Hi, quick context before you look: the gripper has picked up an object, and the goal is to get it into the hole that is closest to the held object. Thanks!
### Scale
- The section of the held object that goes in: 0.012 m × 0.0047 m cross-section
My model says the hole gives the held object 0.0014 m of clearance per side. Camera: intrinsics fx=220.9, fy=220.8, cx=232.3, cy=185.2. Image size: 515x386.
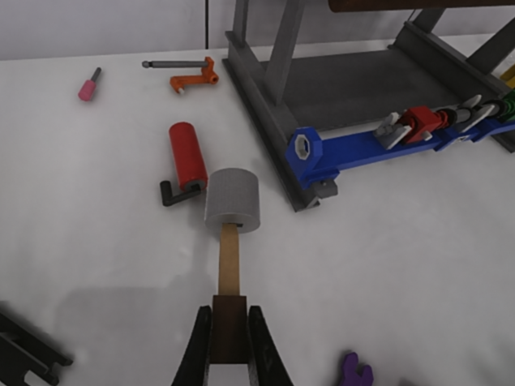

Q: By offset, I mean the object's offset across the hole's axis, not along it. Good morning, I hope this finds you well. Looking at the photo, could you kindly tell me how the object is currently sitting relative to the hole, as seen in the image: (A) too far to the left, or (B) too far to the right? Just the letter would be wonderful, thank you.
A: A
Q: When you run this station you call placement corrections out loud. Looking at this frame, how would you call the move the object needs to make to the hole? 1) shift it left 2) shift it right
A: 2
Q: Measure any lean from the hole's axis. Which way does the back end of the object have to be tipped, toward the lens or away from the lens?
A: Away from the lens
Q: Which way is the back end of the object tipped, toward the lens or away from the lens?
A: Toward the lens
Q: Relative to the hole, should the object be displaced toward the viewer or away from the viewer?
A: Away from the viewer
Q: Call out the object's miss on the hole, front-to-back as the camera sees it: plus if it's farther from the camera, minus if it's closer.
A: -7.9 mm
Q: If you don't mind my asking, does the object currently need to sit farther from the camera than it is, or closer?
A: farther
